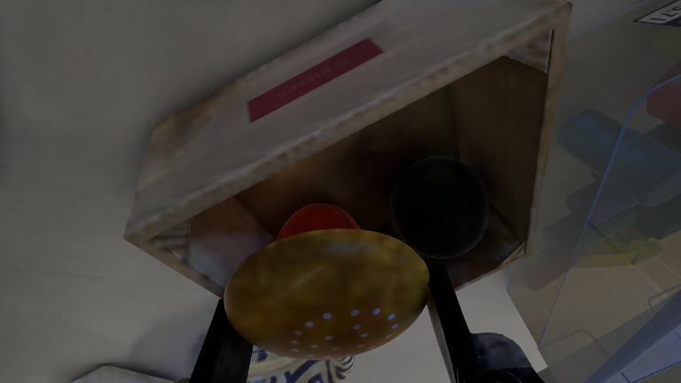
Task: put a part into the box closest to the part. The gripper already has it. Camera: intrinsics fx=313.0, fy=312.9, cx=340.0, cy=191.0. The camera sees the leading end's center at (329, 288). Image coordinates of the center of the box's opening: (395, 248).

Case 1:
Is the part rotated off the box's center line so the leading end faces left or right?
Right

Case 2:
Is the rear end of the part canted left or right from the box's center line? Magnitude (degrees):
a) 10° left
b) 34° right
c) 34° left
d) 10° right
a

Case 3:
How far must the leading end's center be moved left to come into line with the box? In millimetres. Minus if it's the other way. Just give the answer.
-29.3

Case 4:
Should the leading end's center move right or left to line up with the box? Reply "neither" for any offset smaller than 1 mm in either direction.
Right

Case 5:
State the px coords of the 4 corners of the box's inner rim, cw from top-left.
(146, 238), (552, 27), (526, 254), (321, 352)

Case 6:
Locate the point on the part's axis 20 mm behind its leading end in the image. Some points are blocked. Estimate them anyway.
(334, 344)

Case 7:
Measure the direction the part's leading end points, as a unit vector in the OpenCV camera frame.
[-0.11, -0.68, 0.72]

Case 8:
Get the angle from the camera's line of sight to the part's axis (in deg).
60°

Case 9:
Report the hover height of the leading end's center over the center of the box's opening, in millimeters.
9.0 mm

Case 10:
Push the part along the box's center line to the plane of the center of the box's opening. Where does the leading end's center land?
(323, 268)

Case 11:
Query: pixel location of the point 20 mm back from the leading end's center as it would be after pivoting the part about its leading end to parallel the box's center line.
(345, 341)
